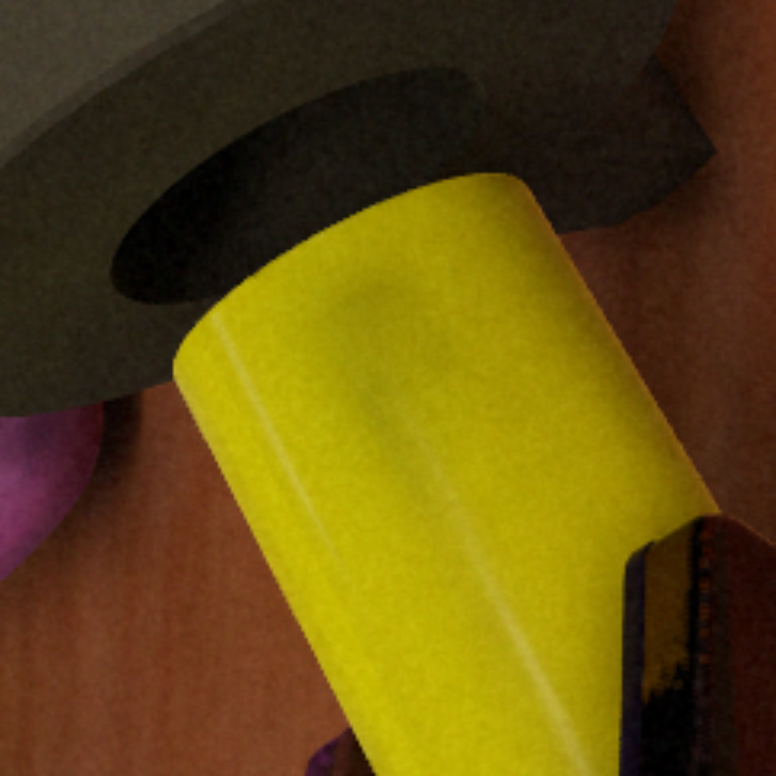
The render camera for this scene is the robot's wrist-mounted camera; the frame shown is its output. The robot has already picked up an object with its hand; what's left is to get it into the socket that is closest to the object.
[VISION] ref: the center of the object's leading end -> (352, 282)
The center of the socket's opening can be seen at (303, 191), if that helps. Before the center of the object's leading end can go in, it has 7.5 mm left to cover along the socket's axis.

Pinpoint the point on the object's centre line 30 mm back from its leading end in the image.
(550, 644)
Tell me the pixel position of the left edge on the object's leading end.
(175, 378)
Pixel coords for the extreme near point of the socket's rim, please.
(265, 122)
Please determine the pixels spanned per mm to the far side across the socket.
4.5
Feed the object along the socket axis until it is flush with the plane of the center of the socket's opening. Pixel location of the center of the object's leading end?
(306, 198)
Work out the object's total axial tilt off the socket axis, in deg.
0°
